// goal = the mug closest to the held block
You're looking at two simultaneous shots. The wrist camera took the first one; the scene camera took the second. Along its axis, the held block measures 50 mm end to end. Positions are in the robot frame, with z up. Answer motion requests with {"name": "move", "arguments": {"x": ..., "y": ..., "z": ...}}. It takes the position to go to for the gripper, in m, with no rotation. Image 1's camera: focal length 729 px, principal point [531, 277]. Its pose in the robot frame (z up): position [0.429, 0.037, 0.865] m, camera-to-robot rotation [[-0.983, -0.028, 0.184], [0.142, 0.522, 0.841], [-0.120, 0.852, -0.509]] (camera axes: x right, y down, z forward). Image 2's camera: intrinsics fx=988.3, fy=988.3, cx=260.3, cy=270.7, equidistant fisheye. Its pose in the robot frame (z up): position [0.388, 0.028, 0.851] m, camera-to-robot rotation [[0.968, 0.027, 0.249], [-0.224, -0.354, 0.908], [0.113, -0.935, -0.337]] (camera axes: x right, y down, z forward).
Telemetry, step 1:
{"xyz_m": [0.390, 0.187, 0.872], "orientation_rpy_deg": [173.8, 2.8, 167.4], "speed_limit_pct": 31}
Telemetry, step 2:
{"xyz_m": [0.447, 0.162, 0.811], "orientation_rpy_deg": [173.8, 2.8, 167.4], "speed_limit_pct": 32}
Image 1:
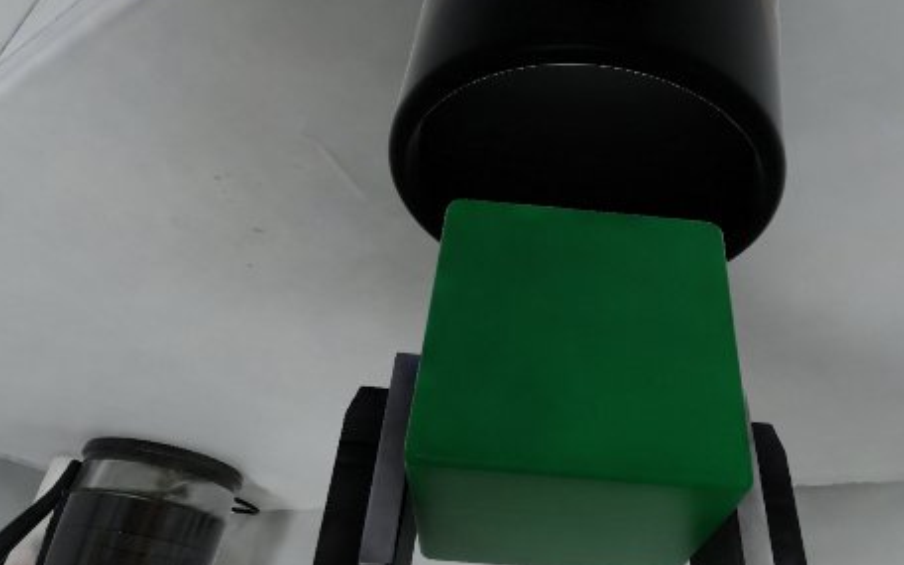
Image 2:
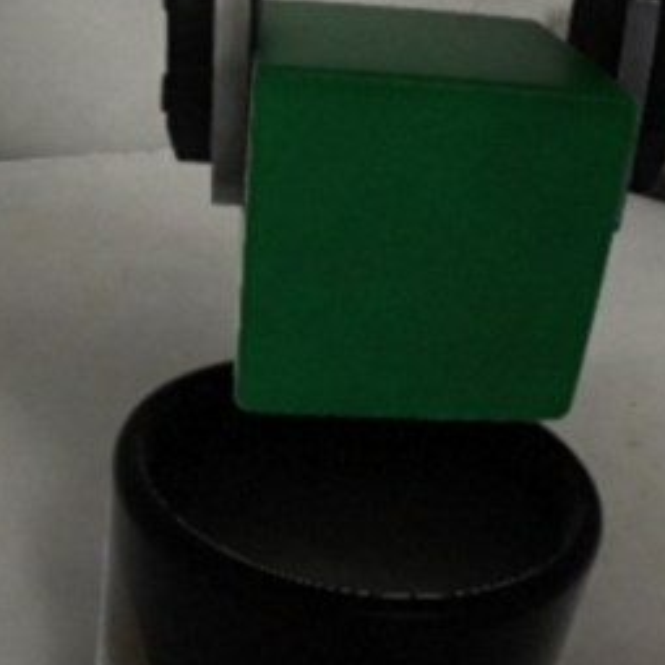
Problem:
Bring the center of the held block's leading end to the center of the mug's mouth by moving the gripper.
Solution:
{"name": "move", "arguments": {"x": 0.447, "y": 0.162, "z": 0.788}}
